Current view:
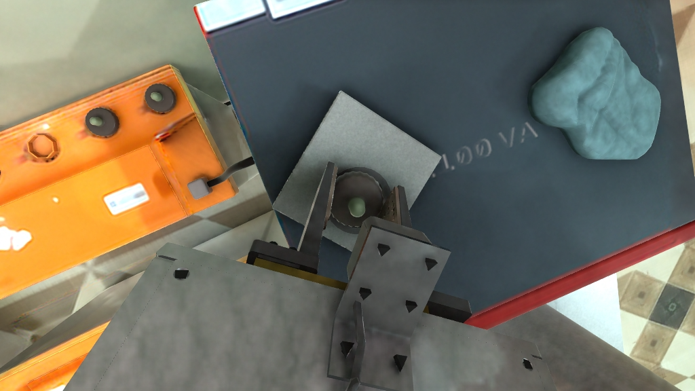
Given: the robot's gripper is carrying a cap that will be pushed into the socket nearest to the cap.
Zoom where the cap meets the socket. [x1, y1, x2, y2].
[290, 150, 410, 270]
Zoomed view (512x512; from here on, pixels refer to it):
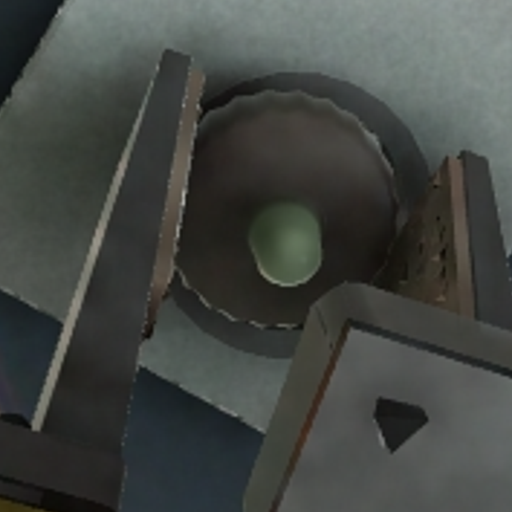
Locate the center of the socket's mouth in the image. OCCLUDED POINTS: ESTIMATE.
(293, 217)
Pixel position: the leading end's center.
(277, 200)
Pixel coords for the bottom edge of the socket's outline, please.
(293, 331)
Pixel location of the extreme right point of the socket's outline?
(407, 214)
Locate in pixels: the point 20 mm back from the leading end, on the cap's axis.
(287, 249)
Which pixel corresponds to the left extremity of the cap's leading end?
(159, 199)
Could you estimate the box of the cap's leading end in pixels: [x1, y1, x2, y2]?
[160, 87, 393, 307]
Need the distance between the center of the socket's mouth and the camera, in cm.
21.9 cm
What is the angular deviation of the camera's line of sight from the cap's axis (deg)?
20.5°
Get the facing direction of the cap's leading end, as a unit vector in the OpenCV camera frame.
[-0.05, -0.34, 0.94]
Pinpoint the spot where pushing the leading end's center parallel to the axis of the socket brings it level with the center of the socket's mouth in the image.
(272, 196)
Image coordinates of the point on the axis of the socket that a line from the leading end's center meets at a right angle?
(299, 222)
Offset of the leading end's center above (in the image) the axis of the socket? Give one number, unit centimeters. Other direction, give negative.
+0.35
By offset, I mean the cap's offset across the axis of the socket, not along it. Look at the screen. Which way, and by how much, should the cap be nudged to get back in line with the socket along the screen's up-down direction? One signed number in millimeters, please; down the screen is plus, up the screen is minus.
+3.5 mm
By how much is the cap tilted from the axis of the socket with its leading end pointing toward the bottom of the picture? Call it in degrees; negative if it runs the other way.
-11.0
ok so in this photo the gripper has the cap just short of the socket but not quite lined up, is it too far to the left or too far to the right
too far to the left
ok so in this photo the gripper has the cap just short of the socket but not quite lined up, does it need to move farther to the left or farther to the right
farther to the right
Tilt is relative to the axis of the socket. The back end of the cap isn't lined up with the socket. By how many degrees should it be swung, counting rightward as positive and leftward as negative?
+5.1°
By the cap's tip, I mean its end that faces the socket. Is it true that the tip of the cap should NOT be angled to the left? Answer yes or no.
no
